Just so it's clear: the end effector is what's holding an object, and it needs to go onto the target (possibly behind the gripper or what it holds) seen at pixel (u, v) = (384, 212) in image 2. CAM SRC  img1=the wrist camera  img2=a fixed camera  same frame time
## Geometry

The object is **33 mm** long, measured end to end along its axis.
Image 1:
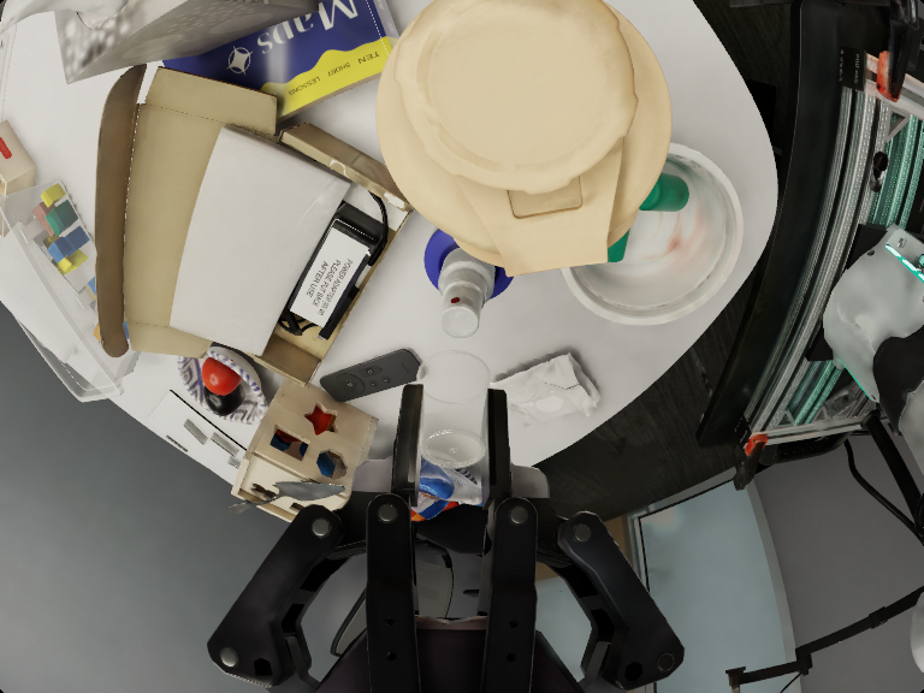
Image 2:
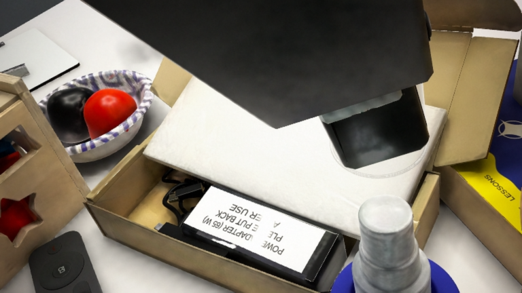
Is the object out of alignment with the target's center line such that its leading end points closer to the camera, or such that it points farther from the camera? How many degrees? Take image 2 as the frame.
6.2 deg farther
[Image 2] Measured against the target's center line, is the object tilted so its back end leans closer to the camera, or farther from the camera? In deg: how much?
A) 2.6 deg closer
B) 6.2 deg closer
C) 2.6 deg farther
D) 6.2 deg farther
B
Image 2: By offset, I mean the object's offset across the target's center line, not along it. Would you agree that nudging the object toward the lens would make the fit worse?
Yes
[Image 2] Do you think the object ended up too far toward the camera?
Yes
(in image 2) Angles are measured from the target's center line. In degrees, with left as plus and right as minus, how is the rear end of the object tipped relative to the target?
-1.9°
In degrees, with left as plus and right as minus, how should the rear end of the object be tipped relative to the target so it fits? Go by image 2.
+1.9°
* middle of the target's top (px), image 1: (459, 323)
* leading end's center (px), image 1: (453, 378)
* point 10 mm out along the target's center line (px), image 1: (456, 338)
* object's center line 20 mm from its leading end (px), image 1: (453, 419)
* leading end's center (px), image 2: (378, 141)
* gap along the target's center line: 32.9 mm
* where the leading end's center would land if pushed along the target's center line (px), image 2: (384, 216)
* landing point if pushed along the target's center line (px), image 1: (462, 324)
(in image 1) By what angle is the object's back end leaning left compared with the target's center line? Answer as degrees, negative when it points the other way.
-6.2
